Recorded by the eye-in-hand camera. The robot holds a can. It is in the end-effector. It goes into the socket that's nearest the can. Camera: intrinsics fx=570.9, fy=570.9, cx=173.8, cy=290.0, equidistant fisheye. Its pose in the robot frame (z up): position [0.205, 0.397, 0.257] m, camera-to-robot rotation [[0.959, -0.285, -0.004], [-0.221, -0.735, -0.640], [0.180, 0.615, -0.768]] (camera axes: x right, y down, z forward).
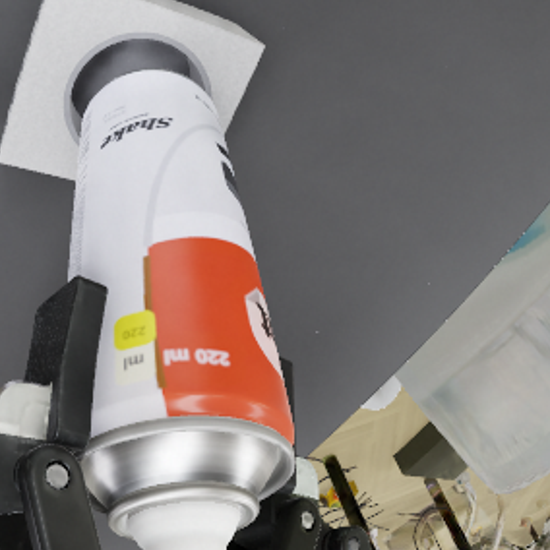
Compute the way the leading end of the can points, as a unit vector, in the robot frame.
[0.14, 0.13, -0.98]
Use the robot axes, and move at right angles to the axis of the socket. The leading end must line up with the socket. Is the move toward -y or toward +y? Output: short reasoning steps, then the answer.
Move to the right ≈ -1.0 mm, along [1.00, 0.09, 0.00]
Move further from the camera ≈ -7.9 mm, along [0.09, -1.00, 0.00]
y: -1.0 × 0.09 + -7.9 × -1.0 = 7.8 mm
So: +y
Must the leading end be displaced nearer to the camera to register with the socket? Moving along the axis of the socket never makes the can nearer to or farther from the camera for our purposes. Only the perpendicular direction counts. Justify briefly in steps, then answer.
Leading end at (150, 127), socket at (138, 104)
Gap along the axis ≈ 7.1 mm
Pushed straight in, it lands at (147, 120)
Its miss has a component of 18.3 px further from the camera
Scale that way ≈ 2.32 px/mm
Offset = 18.3 / 2.32 = 7.9 mm
So: yes
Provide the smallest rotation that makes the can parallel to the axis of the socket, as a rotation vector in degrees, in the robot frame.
[-8, 8, 0]
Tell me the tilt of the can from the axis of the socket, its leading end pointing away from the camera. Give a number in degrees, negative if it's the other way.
-7
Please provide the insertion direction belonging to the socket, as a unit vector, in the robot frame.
[0.00, 0.00, -1.00]
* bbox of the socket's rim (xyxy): [69, 38, 205, 165]
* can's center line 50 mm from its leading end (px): (157, 208)
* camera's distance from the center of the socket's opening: 22.7 cm
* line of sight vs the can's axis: 31 degrees
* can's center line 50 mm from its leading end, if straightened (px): (173, 186)
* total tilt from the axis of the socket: 11 degrees
